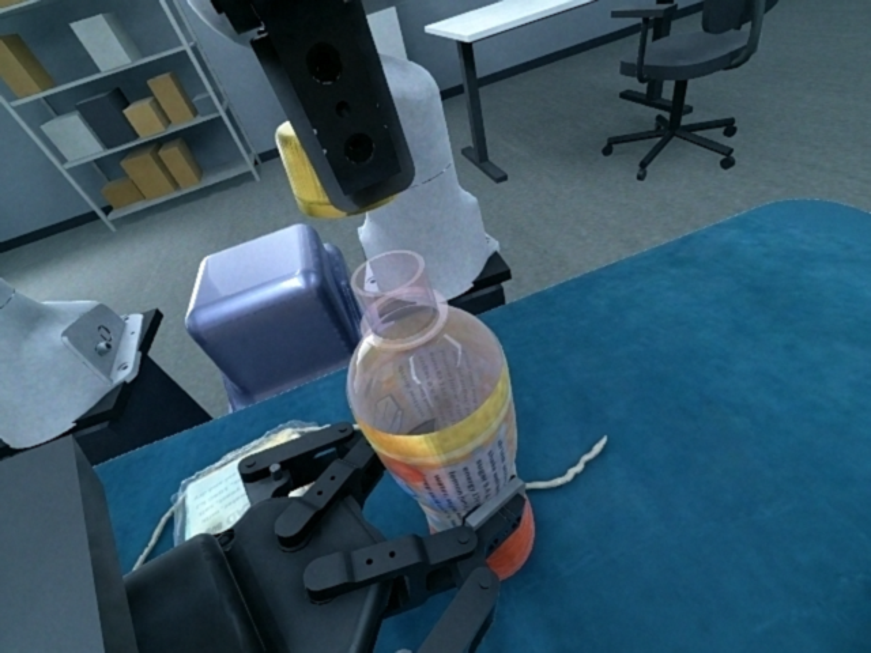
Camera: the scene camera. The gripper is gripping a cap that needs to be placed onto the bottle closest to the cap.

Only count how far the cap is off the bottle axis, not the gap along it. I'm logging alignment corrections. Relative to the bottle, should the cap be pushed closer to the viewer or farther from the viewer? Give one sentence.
It should be pushed closer to the viewer.
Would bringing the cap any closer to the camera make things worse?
No
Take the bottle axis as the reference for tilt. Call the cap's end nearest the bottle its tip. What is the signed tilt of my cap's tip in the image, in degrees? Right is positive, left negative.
-6°
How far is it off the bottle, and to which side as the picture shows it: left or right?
1.7 mm to the left
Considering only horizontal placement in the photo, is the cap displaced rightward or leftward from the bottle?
It's displaced leftward.
